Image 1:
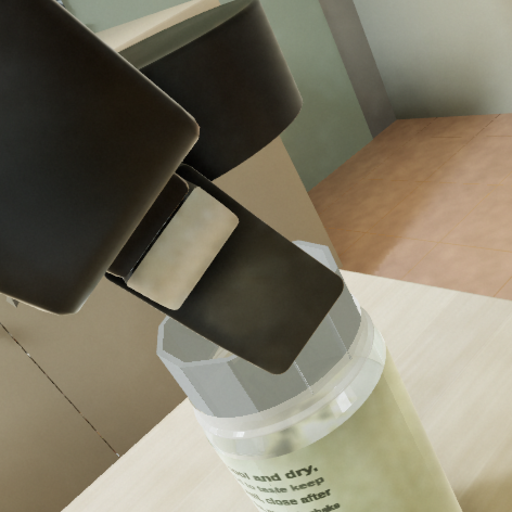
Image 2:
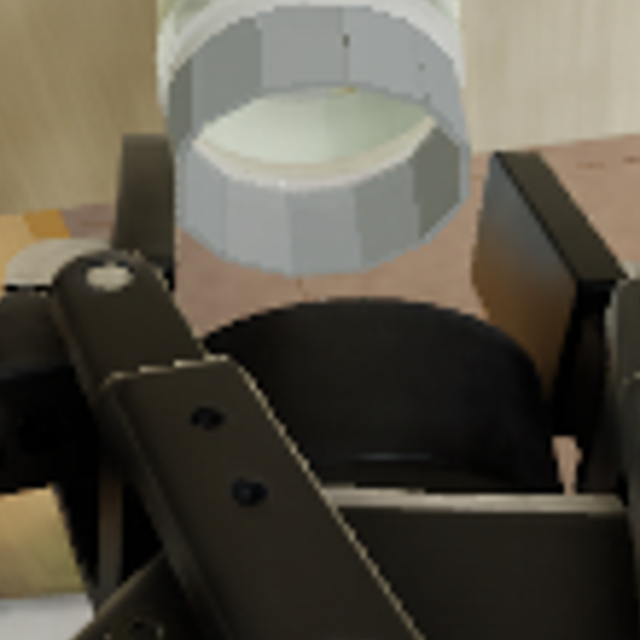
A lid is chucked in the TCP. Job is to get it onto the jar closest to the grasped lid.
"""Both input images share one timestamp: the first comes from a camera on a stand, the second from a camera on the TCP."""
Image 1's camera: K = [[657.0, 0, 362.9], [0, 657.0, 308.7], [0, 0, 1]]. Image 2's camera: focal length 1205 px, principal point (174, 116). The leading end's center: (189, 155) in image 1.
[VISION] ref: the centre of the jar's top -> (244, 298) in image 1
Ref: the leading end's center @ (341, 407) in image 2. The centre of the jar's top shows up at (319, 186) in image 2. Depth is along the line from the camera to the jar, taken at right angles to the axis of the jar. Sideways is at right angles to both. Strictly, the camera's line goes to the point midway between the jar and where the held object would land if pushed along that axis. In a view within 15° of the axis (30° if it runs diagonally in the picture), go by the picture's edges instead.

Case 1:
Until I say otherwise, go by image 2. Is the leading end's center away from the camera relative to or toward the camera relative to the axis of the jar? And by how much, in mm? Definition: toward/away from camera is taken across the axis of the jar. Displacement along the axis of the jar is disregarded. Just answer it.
Away, 5 mm
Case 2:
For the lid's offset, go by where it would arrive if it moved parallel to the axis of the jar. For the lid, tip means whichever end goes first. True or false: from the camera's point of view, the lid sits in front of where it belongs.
False
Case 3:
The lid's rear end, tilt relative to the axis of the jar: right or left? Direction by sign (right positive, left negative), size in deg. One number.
0
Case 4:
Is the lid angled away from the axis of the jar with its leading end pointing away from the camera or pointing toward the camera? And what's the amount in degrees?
0 degrees
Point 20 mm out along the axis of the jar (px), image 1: (198, 220)
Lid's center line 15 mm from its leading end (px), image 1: (148, 81)
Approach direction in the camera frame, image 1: [0.36, 0.77, 0.53]
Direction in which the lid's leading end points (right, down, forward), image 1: [0.36, 0.77, 0.52]
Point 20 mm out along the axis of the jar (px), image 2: (330, 306)
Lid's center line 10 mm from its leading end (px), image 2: (349, 482)
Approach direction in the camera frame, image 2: [0.01, -0.73, 0.68]
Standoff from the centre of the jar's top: 31 mm
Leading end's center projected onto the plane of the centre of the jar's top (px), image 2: (323, 210)
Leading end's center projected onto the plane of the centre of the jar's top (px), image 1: (262, 283)
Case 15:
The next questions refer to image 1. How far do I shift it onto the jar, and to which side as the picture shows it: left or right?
5 mm to the left
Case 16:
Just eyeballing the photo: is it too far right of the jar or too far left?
It's too far right.
